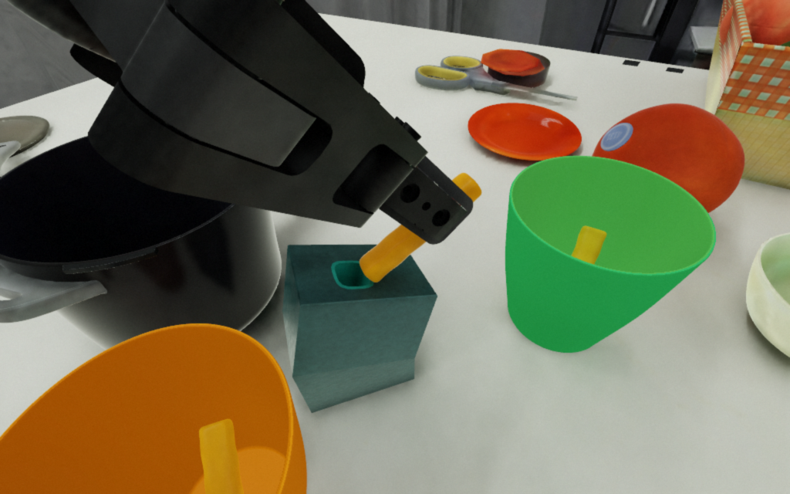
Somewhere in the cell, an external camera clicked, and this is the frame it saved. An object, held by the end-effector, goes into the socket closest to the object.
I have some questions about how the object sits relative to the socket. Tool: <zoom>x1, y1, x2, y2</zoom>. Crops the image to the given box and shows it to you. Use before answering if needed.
<zoom>320, 200, 430, 310</zoom>
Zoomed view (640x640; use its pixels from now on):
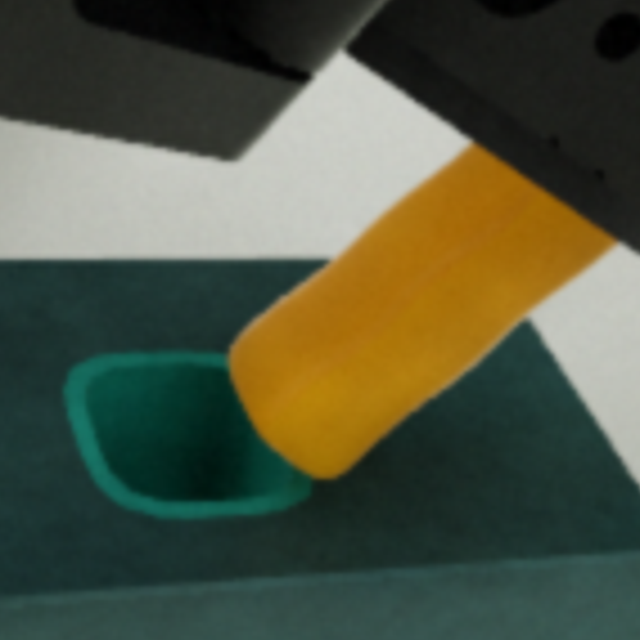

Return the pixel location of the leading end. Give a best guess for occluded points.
(270, 421)

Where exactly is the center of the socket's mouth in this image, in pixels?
(188, 430)

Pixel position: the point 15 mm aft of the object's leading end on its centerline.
(434, 283)

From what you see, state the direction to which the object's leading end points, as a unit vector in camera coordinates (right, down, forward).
[-0.76, 0.64, 0.14]

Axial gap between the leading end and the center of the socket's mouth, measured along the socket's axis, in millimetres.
2.5 mm

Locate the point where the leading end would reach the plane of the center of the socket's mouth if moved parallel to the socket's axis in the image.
(264, 449)

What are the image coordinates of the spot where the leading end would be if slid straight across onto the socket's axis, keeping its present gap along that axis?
(193, 401)

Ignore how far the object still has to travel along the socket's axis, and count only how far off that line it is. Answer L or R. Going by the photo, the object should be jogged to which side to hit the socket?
L

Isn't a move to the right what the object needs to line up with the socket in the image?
No

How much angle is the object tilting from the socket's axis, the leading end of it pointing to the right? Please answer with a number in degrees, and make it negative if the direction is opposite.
-36

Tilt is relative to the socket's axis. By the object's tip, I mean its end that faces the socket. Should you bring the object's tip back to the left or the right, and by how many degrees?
The right, 36°

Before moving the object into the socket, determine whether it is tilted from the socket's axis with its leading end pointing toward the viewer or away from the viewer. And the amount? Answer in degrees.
17° toward

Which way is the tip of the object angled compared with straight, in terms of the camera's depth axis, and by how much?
Toward the camera, 17°

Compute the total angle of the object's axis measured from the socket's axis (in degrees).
40
